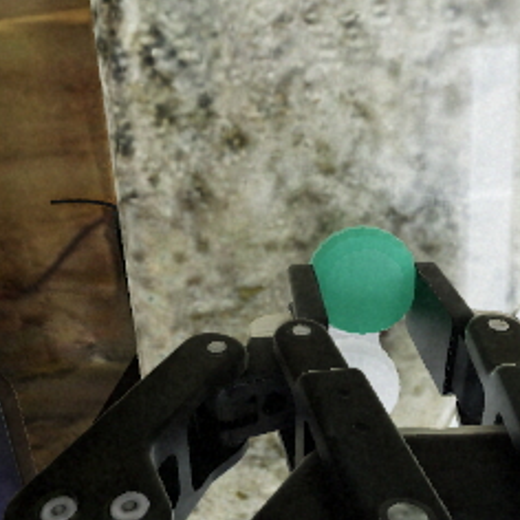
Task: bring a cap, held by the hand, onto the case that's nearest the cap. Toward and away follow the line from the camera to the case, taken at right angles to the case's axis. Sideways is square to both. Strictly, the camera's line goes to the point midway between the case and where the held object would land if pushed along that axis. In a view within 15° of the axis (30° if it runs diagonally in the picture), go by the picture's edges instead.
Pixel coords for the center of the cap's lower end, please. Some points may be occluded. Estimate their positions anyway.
(360, 278)

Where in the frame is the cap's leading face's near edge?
(340, 228)

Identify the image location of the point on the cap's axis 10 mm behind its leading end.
(364, 287)

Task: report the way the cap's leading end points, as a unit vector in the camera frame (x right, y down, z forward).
[0.05, -0.27, 0.96]

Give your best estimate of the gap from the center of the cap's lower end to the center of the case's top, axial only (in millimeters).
6.9 mm

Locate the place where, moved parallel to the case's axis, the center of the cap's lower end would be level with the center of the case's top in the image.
(357, 271)

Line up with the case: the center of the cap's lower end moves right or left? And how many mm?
Left, 2.9 mm

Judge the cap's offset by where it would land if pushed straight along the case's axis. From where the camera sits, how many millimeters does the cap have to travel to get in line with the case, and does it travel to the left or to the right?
2.9 mm, to the left

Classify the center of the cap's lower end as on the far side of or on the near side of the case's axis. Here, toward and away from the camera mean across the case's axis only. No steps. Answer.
Near side
